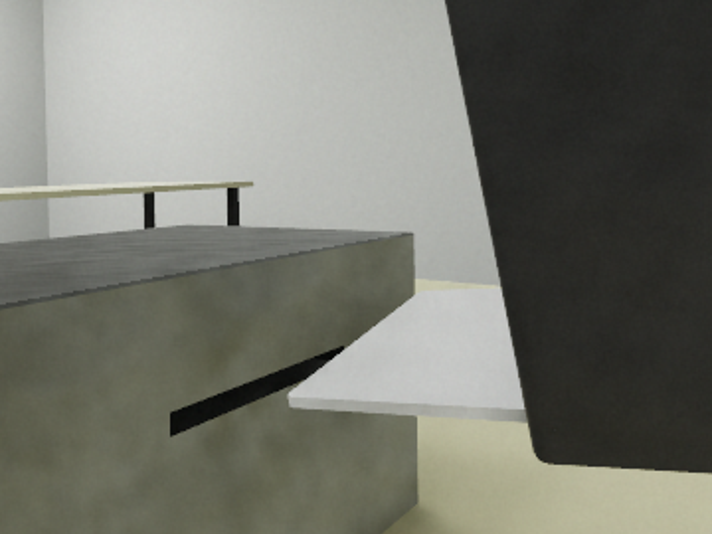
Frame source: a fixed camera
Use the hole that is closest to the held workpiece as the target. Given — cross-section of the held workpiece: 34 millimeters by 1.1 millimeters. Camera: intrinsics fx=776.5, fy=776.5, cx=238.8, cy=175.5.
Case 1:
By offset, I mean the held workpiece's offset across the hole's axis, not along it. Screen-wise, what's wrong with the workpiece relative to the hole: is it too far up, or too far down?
It's too far up on the screen.

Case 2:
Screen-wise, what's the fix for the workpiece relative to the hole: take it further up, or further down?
Take it further down on the screen.

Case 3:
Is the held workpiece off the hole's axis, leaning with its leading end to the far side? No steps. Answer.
yes

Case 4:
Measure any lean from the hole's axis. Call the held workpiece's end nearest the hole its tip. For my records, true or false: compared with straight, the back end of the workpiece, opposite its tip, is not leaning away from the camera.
True

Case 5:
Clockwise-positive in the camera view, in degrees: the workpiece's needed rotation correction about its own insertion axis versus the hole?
10°

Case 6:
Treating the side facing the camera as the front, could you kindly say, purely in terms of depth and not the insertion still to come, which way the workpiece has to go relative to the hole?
Toward the front

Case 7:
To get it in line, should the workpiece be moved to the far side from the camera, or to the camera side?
To the camera side, 2 mm.

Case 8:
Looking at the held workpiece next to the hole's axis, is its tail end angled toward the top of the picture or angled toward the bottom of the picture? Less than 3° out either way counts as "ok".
up

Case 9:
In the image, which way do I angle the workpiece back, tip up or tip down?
Tip up
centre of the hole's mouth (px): [270, 384]
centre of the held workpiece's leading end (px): [363, 340]
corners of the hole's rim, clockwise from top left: [169, 412], [343, 345], [344, 363], [170, 437]
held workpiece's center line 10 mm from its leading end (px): [447, 340]
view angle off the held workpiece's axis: 61°
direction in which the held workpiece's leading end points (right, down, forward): [-0.79, 0.12, 0.60]
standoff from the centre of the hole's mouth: 10 mm
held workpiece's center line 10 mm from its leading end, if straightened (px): [448, 351]
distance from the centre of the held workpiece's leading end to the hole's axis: 7 mm
